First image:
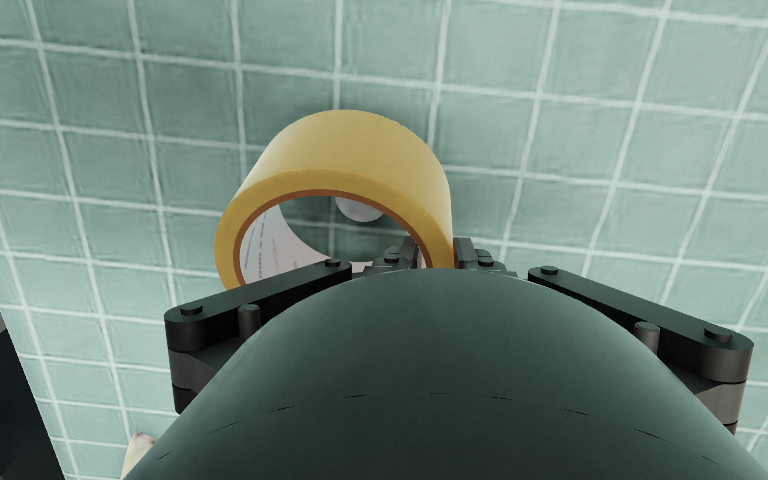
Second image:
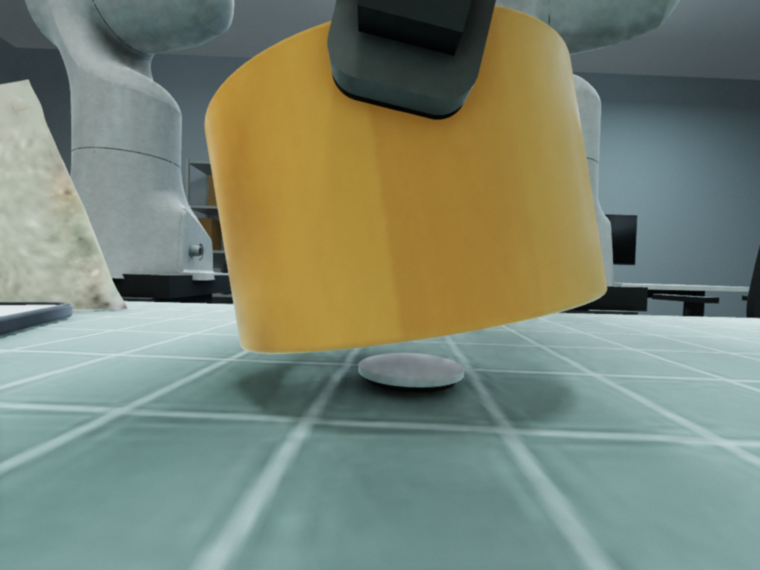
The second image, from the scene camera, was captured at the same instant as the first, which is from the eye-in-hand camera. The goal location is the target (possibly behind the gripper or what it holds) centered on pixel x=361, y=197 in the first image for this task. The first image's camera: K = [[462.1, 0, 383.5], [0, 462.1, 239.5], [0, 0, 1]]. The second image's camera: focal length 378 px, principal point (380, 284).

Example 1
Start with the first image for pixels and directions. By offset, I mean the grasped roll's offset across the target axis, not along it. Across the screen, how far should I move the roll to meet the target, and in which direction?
3.8 mm to the right

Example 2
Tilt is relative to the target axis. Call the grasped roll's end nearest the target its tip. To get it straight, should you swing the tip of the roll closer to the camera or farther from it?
farther

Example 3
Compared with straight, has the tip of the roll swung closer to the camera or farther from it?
closer
